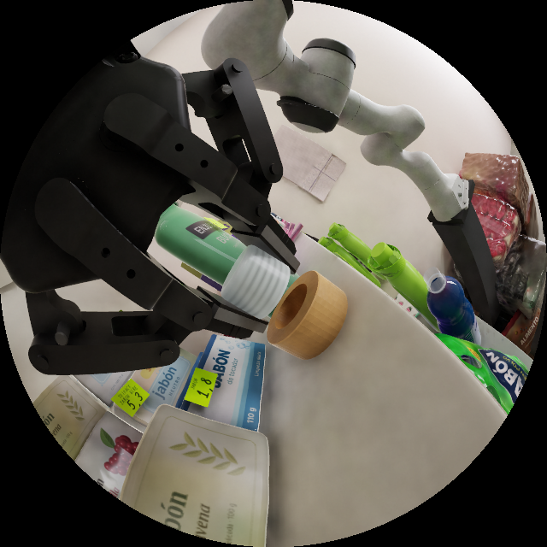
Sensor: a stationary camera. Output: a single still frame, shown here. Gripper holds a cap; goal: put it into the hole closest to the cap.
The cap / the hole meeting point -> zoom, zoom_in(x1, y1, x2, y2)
zoom_in(200, 200, 390, 390)
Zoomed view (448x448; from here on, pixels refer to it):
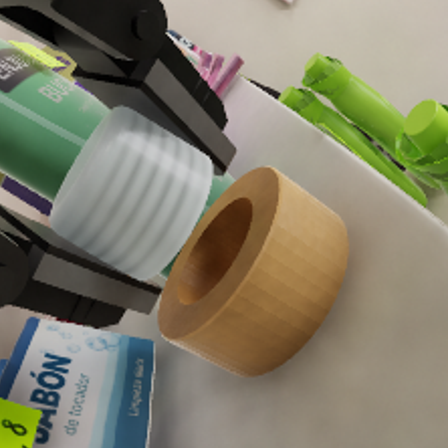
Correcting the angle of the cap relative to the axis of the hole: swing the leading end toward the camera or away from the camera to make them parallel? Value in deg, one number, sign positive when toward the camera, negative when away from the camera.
6
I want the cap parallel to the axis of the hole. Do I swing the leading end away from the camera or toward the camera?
toward
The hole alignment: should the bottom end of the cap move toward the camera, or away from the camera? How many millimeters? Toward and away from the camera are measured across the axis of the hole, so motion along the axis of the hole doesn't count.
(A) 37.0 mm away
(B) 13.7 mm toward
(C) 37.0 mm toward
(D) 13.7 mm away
D
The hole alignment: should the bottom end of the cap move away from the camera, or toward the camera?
away
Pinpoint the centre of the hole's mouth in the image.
(213, 249)
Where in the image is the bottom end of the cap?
(170, 216)
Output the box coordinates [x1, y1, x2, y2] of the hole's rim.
[177, 197, 252, 304]
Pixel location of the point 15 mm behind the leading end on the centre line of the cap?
(110, 182)
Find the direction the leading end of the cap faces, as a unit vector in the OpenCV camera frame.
[0.82, 0.50, 0.28]
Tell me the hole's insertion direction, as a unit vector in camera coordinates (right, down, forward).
[0.82, 0.55, 0.17]
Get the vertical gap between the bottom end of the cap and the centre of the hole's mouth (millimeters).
17.0
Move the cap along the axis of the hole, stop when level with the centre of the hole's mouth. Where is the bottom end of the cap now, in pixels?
(233, 256)
